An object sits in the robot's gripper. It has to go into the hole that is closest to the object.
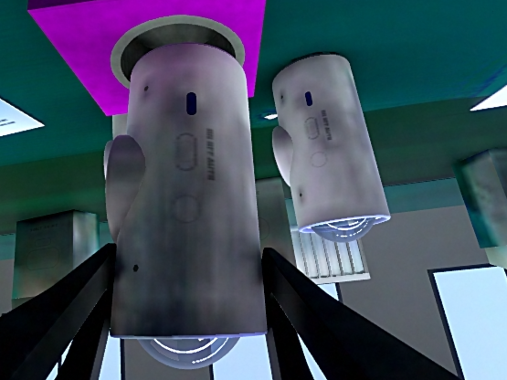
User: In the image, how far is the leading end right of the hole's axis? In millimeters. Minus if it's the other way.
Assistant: 3.4
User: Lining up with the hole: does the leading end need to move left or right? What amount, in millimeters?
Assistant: Left, 3.4 mm
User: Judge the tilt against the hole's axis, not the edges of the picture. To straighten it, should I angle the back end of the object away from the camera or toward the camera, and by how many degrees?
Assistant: Away from the camera, 6 degrees
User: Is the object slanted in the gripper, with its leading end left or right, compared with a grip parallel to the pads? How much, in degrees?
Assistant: Left, 2 degrees
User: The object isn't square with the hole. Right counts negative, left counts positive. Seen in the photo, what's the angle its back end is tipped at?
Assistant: 5°
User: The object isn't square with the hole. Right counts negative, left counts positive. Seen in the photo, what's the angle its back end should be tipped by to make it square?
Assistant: -5°
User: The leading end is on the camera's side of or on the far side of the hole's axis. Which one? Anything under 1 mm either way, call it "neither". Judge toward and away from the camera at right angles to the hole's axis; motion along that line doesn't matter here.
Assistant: neither
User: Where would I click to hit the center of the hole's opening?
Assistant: (178, 65)
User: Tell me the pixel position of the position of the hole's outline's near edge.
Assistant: (173, 23)
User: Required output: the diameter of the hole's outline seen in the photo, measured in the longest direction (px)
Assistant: 115 px
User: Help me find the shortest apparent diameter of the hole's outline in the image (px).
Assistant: 72 px
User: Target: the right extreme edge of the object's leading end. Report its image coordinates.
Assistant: (245, 81)
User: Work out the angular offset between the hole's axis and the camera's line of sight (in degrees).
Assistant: 54 degrees
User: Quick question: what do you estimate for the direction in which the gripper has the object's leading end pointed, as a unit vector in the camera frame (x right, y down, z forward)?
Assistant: [-0.02, -0.92, 0.39]
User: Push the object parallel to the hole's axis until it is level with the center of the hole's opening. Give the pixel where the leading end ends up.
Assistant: (186, 65)
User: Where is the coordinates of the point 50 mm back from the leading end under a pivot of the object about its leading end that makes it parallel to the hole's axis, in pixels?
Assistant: (200, 198)
